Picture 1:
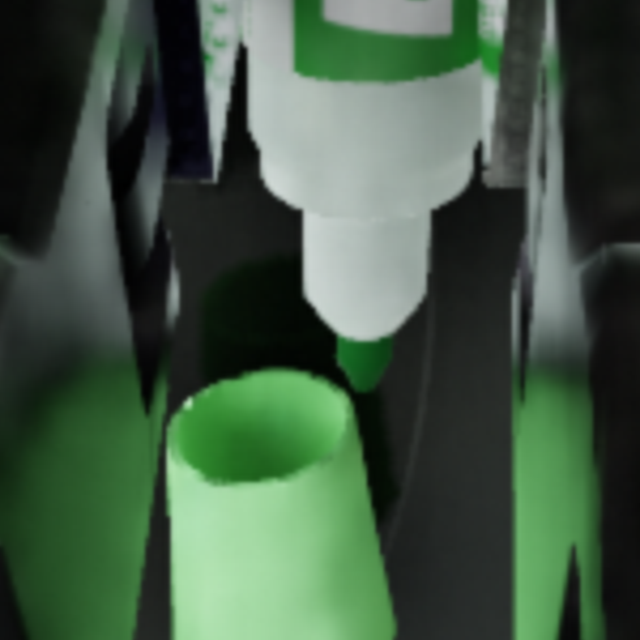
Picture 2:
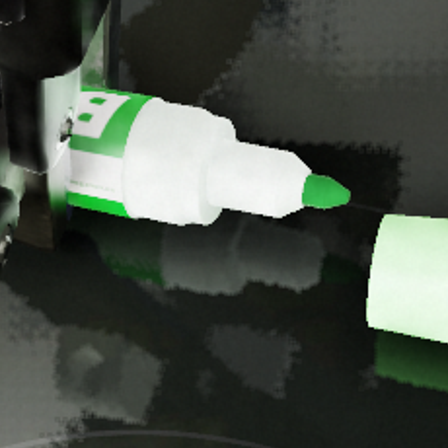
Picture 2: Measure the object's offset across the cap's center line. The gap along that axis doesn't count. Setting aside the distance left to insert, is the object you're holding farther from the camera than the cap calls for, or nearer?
Farther

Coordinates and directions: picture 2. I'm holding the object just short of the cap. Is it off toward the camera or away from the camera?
It's off away from the camera.

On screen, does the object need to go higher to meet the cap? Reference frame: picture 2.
No

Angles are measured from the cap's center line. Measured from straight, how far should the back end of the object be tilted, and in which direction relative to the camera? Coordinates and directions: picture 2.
2°, toward the camera

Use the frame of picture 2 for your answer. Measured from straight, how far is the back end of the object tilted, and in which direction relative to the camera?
2°, away from the camera

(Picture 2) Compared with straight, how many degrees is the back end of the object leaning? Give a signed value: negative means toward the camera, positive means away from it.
+2°

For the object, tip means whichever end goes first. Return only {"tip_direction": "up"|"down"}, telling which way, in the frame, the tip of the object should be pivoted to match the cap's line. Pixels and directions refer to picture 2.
{"tip_direction": "up"}
